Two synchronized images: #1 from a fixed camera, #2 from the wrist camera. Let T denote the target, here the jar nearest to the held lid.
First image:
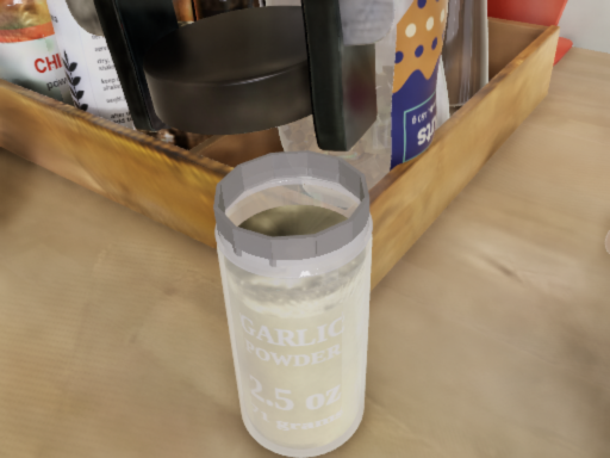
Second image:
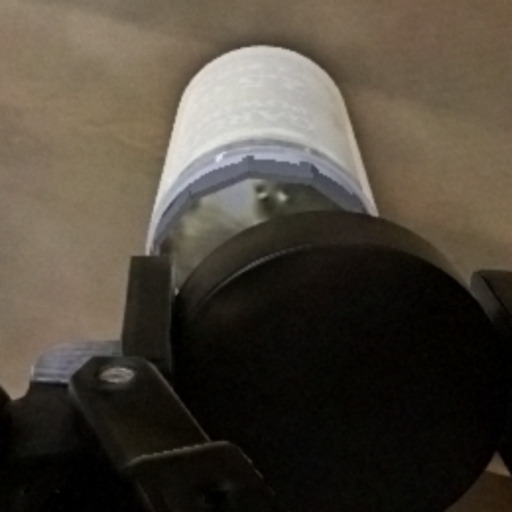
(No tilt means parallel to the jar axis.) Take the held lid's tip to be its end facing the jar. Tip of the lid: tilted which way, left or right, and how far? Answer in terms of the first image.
4° to the right

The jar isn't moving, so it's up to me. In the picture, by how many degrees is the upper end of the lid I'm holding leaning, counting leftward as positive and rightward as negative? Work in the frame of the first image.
4°

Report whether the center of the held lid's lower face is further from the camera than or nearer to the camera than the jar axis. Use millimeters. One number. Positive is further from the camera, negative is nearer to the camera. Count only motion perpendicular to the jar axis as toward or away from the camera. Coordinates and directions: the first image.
2

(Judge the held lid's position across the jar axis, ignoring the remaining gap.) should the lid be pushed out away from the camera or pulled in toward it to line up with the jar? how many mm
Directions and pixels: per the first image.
pulled in toward the camera, 2 mm

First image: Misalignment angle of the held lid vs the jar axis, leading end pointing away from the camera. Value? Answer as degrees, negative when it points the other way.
-1

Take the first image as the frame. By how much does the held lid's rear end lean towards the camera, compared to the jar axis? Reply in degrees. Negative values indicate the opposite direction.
-1

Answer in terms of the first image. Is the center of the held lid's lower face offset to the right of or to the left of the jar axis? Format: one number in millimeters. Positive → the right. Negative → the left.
-8

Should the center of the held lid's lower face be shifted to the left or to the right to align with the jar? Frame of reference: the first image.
right
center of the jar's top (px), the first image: (290, 190)
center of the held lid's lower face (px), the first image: (251, 88)
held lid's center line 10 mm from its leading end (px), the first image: (244, 51)
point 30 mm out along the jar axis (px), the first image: (282, 95)
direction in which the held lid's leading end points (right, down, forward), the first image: [0.13, 0.79, 0.60]
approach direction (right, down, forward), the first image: [0.06, 0.79, 0.62]
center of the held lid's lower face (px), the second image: (322, 359)
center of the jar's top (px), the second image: (266, 284)
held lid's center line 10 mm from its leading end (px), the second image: (333, 391)
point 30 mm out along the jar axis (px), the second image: (273, 362)
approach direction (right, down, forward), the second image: [0.09, -0.29, 0.95]
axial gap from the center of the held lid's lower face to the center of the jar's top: 32 mm
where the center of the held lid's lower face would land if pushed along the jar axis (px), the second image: (307, 274)
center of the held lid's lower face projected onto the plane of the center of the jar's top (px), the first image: (263, 189)
